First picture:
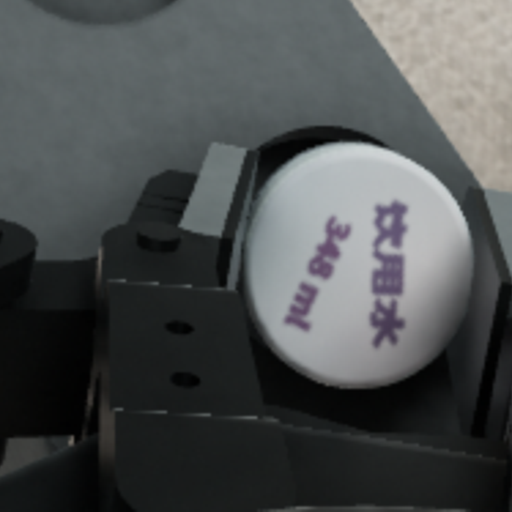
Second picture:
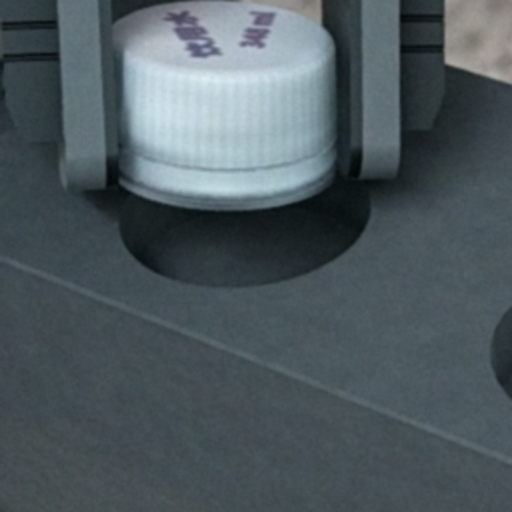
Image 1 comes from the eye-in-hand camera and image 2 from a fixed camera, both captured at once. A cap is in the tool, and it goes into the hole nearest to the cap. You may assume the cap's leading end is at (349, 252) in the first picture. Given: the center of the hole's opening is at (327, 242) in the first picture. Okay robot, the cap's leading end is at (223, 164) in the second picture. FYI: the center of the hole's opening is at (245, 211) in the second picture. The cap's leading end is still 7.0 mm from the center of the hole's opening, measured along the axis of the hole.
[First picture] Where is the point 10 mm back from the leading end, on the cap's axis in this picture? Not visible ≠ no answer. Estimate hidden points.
(352, 257)
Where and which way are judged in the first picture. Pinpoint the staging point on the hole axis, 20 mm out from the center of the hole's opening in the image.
(356, 228)
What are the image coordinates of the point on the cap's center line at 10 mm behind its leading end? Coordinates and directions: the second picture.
(224, 95)
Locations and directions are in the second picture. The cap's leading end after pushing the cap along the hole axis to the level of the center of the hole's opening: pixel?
(228, 206)
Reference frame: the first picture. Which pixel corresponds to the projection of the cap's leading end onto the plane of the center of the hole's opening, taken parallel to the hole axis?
(339, 256)
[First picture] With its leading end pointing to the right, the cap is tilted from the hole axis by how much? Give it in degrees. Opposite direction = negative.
9
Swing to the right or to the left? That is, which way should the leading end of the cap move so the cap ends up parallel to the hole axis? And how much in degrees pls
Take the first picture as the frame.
9° left
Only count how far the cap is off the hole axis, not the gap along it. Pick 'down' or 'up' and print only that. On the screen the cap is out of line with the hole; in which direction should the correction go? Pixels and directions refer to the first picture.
up
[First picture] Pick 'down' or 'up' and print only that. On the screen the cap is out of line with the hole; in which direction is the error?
down
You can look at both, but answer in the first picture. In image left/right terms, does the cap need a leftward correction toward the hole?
Yes
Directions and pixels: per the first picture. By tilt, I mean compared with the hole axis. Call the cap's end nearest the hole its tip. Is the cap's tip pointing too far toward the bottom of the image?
No
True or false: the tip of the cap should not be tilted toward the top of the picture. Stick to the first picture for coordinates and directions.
True
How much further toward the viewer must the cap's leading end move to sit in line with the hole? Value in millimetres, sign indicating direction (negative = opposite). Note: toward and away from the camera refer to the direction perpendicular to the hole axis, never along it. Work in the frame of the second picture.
2
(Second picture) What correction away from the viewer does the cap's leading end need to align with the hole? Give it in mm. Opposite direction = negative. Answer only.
-2
